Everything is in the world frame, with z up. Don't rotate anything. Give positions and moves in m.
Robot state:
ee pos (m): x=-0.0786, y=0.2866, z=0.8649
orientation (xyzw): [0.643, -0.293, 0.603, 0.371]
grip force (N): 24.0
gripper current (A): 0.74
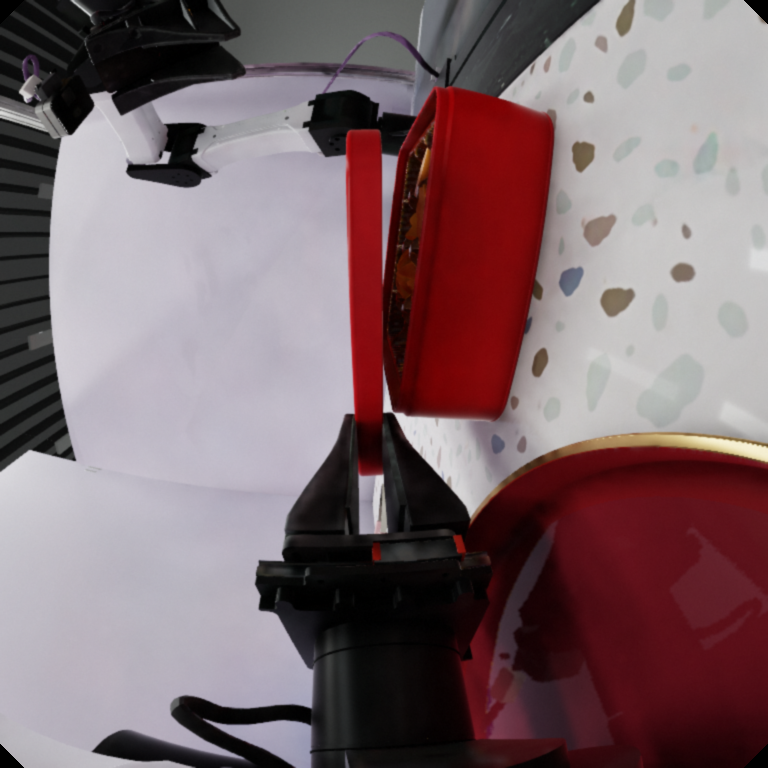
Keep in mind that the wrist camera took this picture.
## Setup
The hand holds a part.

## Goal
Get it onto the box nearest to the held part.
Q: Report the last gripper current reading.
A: 0.74 A
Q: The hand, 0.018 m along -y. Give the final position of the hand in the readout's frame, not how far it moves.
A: x=-0.0786, y=0.2686, z=0.8649
